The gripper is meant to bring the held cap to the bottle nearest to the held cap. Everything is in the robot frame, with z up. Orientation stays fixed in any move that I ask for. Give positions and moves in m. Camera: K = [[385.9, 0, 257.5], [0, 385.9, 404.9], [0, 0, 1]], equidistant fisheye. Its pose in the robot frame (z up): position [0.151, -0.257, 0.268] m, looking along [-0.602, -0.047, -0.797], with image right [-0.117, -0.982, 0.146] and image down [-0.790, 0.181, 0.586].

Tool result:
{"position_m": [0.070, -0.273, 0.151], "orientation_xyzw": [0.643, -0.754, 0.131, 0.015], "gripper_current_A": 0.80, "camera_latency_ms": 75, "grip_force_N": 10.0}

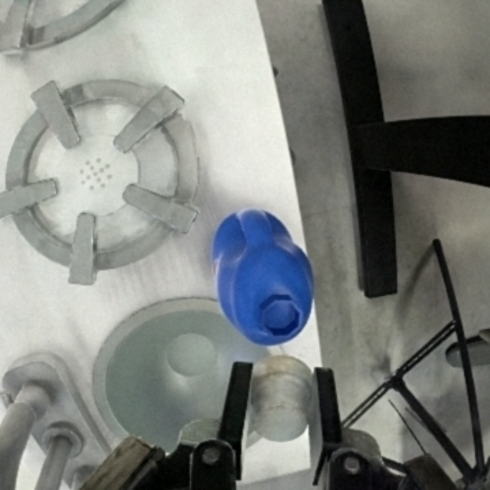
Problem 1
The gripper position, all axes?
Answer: [0.070, -0.273, 0.151]
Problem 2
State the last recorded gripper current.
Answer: 0.80 A
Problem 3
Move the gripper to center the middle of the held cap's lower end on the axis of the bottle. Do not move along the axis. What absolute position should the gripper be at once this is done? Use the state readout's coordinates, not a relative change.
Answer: [0.080, -0.281, 0.151]
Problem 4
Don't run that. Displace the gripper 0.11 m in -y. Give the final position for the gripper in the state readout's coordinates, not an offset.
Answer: [0.070, -0.383, 0.151]
